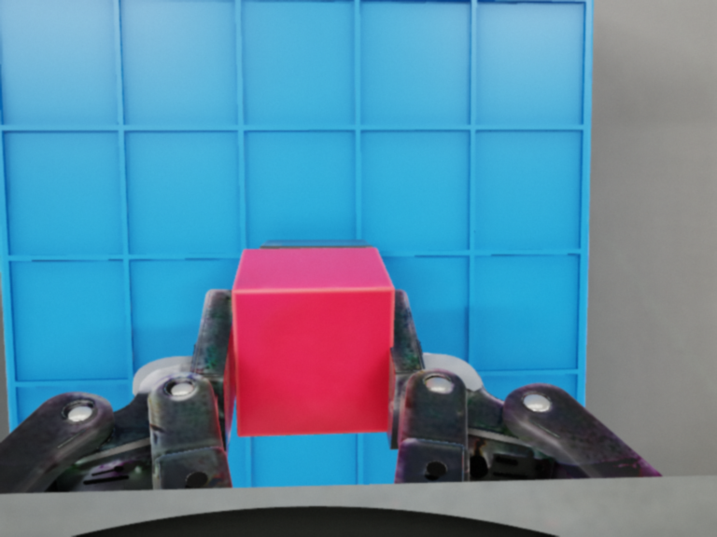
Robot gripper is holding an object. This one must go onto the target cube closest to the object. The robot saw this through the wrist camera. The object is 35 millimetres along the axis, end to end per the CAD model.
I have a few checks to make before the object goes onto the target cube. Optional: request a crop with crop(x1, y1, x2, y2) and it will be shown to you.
crop(180, 160, 440, 420)
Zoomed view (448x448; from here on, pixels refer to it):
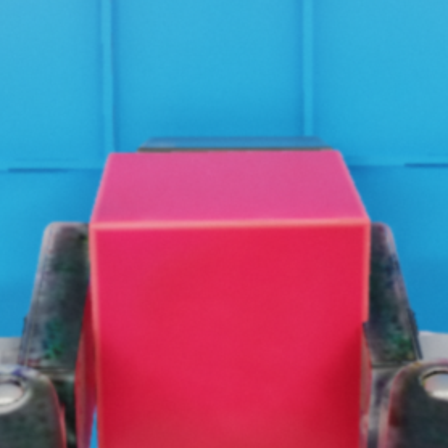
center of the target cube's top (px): (236, 244)
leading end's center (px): (225, 259)
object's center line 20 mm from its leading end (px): (229, 308)
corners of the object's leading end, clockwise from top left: (107, 152), (340, 149), (336, 360), (115, 366)

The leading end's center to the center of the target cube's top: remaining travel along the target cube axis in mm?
Can't tell exactly when looking along the axis: probably 17 to 40 mm. A side view would help.
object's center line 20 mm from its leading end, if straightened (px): (225, 282)
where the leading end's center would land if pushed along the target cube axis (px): (226, 234)
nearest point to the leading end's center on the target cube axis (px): (237, 271)

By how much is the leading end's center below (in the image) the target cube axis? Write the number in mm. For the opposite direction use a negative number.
-1.9

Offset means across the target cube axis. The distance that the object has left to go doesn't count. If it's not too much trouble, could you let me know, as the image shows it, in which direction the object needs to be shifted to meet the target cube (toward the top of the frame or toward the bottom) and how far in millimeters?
Toward the bottom of the frame, 1.9 mm

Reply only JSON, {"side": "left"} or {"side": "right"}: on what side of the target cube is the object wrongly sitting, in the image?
{"side": "left"}

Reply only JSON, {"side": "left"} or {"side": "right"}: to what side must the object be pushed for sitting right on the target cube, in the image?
{"side": "right"}

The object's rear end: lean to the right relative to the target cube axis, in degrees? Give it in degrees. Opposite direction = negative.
1

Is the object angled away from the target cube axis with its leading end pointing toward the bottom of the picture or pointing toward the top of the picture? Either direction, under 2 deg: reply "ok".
up
